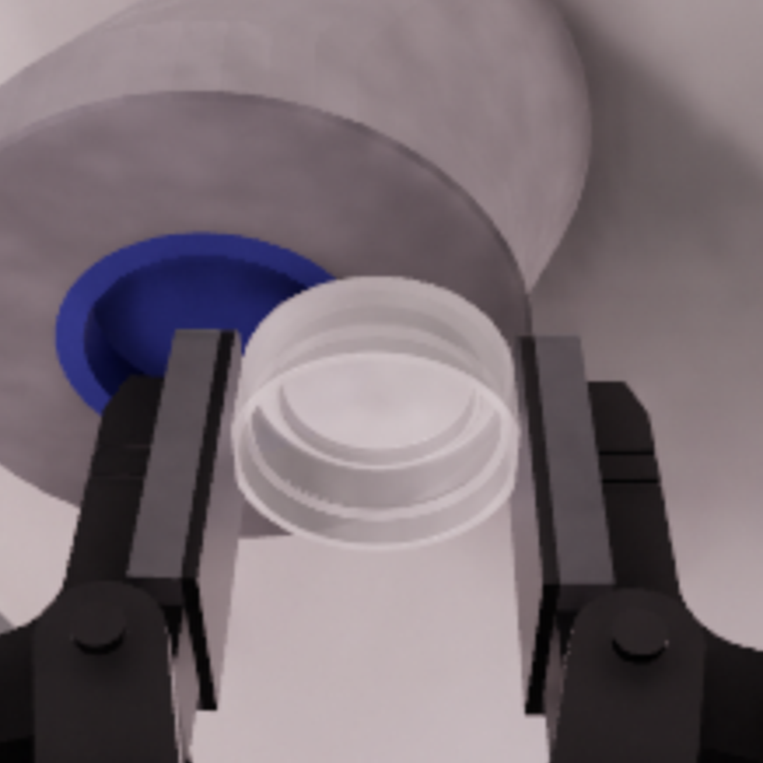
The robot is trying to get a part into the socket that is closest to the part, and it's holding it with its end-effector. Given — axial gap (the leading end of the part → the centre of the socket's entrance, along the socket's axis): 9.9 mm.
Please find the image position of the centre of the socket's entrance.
(213, 352)
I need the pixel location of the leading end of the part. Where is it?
(377, 375)
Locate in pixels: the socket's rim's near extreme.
(212, 255)
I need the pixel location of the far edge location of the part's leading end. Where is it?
(368, 466)
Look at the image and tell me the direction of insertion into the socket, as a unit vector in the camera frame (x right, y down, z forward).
[-0.01, -0.68, 0.73]
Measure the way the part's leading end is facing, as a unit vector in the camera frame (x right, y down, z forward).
[0.01, -0.65, 0.76]
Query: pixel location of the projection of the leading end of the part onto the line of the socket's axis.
(207, 412)
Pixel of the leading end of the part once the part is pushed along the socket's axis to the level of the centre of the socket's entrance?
(376, 315)
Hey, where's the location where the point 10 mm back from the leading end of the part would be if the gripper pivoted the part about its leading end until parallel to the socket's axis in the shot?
(378, 442)
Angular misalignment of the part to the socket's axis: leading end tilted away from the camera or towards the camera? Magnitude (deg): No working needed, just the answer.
away, 2.6°
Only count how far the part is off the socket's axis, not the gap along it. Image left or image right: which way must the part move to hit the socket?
Image left
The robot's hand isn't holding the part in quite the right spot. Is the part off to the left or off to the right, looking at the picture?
It's off to the right.
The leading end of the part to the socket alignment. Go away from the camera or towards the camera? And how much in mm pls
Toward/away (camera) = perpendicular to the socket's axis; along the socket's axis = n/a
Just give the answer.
away, 8 mm
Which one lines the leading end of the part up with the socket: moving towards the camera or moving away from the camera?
away
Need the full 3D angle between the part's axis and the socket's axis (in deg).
2.9°
